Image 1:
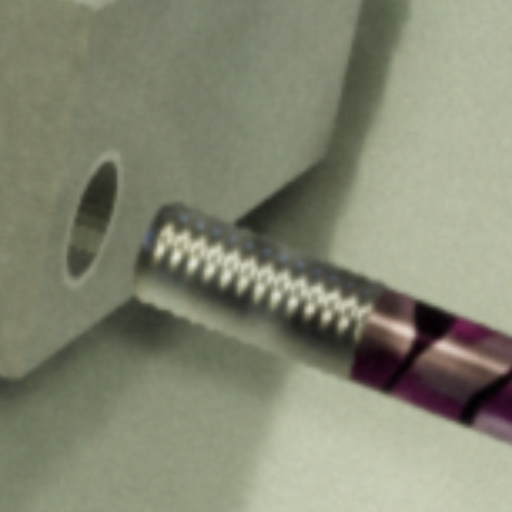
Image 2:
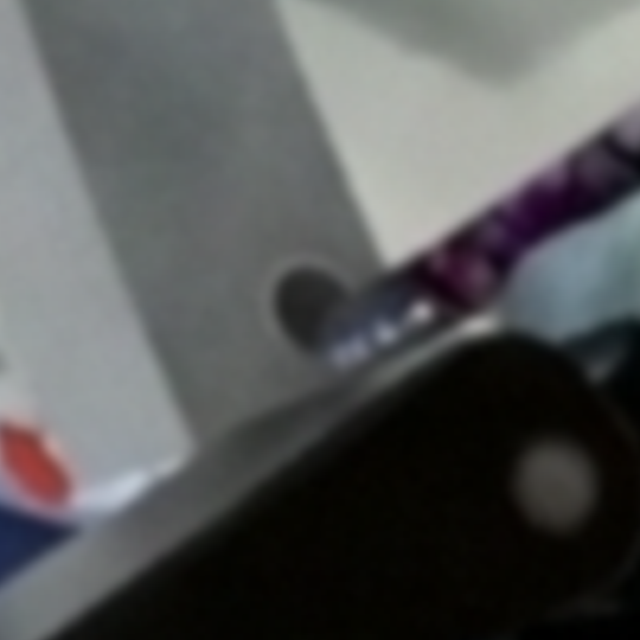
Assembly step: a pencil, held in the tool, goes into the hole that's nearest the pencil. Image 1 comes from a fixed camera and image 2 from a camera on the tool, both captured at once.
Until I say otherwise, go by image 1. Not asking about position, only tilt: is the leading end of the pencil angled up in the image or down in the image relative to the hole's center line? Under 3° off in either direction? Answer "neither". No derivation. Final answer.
Up
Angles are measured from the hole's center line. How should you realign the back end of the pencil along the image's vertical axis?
Tilt it up
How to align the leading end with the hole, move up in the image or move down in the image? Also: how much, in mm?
1 mm up
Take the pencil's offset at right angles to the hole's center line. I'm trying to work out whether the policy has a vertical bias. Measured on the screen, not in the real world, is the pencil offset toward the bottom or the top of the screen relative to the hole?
Bottom
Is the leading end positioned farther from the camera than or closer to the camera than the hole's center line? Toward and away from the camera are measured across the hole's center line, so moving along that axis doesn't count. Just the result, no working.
Closer
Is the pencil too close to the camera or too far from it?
Too close
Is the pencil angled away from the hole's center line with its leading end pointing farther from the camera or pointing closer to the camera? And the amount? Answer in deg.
7° closer
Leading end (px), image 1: (148, 247)
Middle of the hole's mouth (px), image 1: (92, 219)
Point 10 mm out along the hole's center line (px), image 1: (207, 256)
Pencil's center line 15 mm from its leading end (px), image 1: (325, 317)
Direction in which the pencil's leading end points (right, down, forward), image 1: [-0.91, -0.36, 0.20]
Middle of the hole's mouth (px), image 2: (314, 309)
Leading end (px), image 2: (352, 343)
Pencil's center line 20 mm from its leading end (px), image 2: (451, 281)
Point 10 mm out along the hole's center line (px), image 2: (354, 290)
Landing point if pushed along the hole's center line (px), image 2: (326, 354)
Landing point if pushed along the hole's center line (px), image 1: (72, 222)
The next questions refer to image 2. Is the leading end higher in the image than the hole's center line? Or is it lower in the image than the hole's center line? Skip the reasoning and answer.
Lower
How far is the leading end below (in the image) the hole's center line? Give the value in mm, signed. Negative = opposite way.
+5
